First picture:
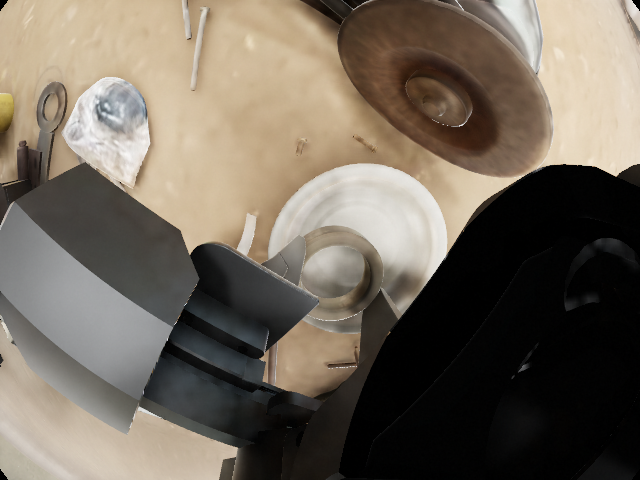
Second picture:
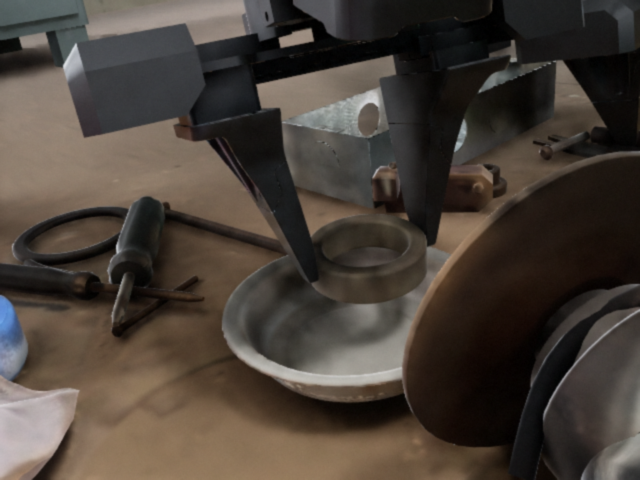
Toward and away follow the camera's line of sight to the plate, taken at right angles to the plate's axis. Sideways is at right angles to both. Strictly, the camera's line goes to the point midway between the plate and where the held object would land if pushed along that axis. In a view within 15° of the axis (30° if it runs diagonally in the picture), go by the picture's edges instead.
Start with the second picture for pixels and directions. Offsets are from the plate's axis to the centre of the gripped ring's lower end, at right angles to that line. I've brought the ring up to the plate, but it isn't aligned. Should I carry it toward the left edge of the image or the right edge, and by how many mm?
The left edge, 6.7 mm

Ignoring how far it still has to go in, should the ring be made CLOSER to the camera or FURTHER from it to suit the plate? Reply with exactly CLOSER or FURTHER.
CLOSER

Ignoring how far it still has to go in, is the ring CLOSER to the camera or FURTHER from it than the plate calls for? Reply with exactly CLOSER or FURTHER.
FURTHER

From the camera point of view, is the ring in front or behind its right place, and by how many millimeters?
Behind, 16.9 mm

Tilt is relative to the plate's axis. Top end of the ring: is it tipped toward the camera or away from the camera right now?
toward

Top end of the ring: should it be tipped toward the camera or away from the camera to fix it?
away
